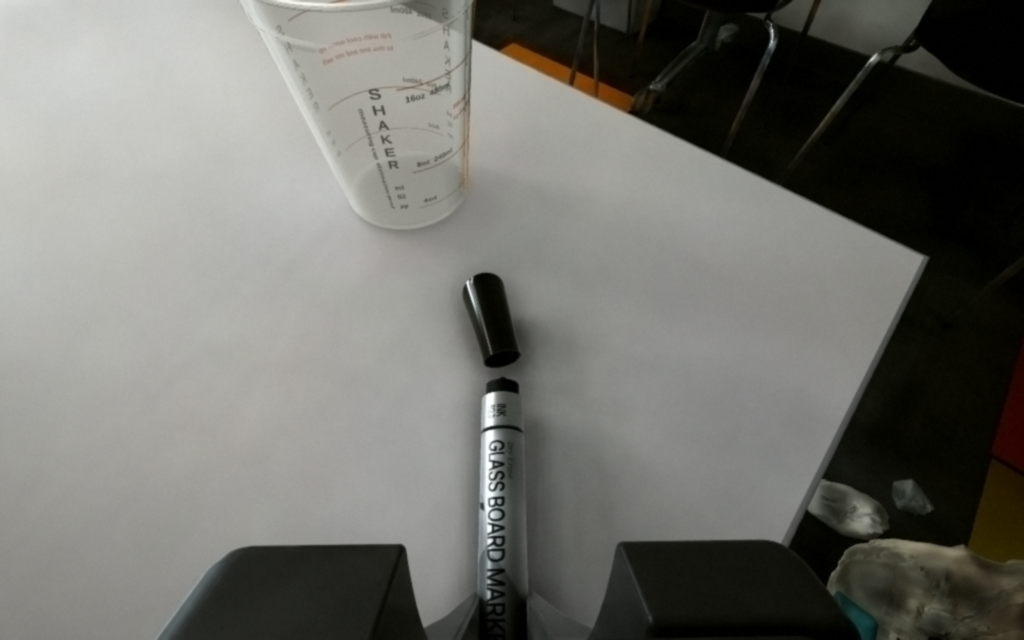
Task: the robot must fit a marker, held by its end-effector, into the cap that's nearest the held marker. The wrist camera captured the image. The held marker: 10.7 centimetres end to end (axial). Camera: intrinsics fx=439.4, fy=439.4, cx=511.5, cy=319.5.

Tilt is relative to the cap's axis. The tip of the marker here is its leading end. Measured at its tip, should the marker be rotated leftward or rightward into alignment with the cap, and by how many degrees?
Leftward, 13.4°
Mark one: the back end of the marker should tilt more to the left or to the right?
right
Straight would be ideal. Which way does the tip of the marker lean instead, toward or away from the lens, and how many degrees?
Away from the lens, 3.8°
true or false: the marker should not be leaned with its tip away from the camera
true
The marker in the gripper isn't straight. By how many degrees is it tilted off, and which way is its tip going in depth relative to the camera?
3.8°, tip away from the camera
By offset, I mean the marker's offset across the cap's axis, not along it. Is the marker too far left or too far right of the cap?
left
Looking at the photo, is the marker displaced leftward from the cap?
Yes
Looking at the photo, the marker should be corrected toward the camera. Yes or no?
No
